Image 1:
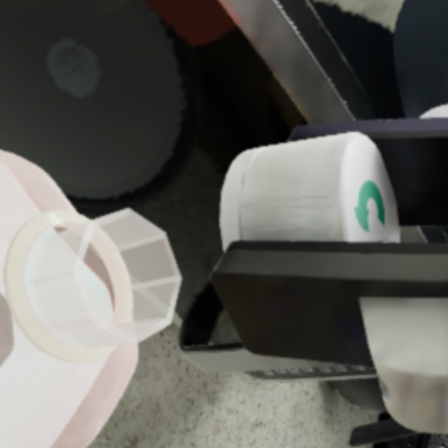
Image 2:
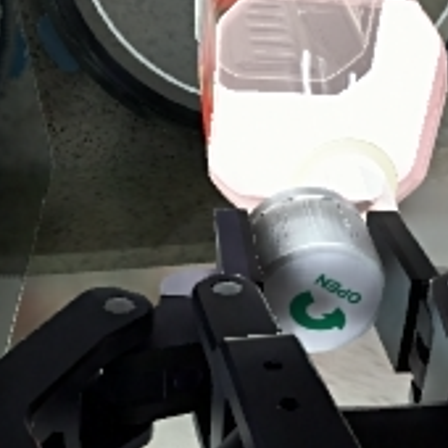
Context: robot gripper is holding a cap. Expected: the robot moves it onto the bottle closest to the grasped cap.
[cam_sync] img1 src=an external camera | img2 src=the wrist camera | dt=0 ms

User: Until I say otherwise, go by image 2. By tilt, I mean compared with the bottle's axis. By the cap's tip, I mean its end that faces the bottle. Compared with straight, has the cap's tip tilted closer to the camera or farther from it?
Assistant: Farther from the camera.

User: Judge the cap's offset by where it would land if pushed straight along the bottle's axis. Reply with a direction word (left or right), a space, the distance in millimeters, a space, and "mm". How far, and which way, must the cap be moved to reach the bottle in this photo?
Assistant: right 14.5 mm

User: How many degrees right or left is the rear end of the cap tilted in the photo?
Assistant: 3° right.

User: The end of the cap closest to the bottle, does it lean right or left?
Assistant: It leans left.

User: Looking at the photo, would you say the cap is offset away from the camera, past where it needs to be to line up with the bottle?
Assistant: No

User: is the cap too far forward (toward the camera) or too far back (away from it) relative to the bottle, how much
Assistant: too far forward, 15.3 mm

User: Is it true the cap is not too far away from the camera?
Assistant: Yes
